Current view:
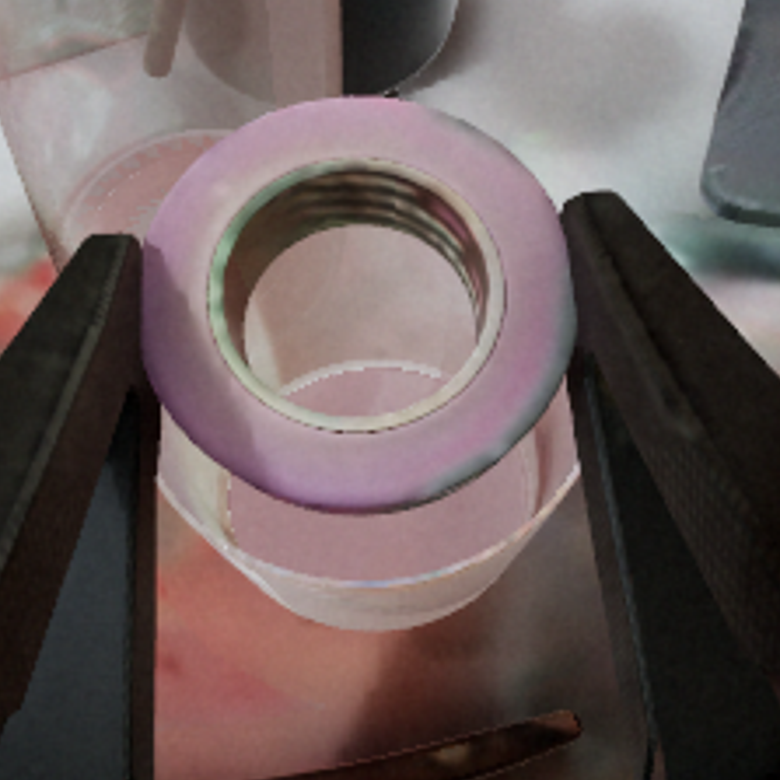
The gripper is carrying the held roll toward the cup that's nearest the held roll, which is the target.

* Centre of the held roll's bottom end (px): (359, 329)
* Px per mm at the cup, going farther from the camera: 7.6

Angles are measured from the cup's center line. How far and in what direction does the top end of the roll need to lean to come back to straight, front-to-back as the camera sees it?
13° away from the camera

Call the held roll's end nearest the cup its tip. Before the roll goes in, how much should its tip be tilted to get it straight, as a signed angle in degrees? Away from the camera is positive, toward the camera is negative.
-13°
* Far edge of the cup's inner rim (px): (350, 178)
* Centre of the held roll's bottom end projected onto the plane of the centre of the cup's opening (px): (361, 354)
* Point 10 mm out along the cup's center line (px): (362, 326)
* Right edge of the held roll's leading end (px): (552, 308)
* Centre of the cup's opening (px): (365, 363)

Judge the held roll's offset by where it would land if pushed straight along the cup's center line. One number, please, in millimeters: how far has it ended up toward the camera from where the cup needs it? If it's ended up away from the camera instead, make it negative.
-1.2 mm

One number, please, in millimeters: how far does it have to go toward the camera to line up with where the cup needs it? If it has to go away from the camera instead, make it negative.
+1.2 mm
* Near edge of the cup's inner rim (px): (384, 582)
